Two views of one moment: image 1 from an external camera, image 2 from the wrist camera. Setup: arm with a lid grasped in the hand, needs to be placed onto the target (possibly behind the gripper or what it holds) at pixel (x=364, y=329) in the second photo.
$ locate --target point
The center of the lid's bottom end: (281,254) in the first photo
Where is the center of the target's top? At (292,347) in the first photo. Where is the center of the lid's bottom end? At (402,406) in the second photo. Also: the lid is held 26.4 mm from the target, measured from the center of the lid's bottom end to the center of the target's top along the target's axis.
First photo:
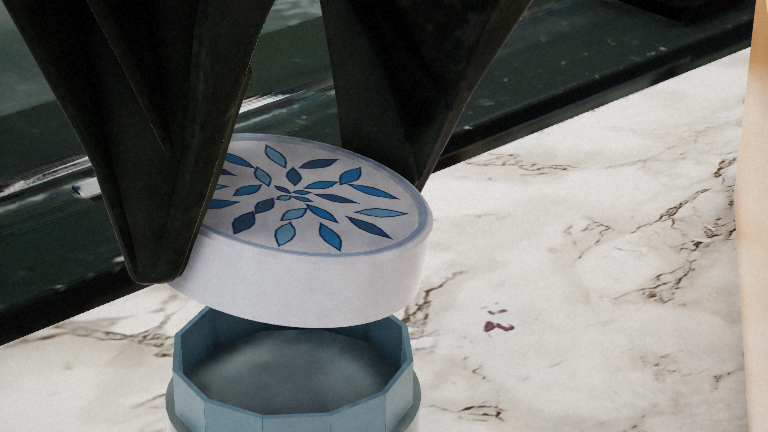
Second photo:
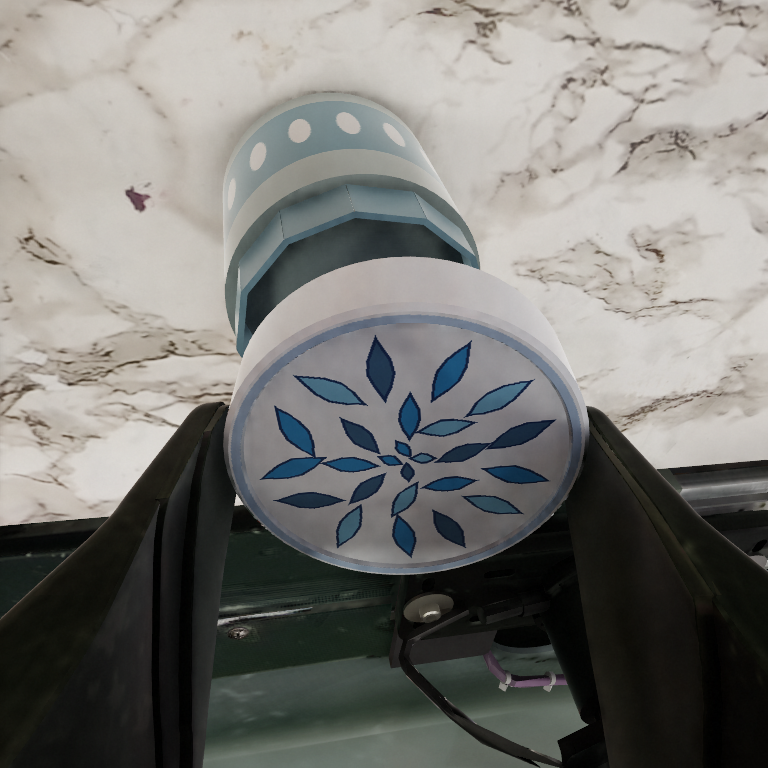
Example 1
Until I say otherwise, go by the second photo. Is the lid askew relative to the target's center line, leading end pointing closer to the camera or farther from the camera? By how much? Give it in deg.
farther, 7°
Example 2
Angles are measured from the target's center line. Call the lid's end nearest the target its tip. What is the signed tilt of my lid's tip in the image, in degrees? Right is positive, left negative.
8°
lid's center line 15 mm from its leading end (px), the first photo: (291,195)
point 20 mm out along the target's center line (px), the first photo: (291,274)
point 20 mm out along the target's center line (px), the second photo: (381,387)
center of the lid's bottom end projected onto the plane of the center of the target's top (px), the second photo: (378,326)
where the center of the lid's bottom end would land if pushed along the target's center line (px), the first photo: (284,352)
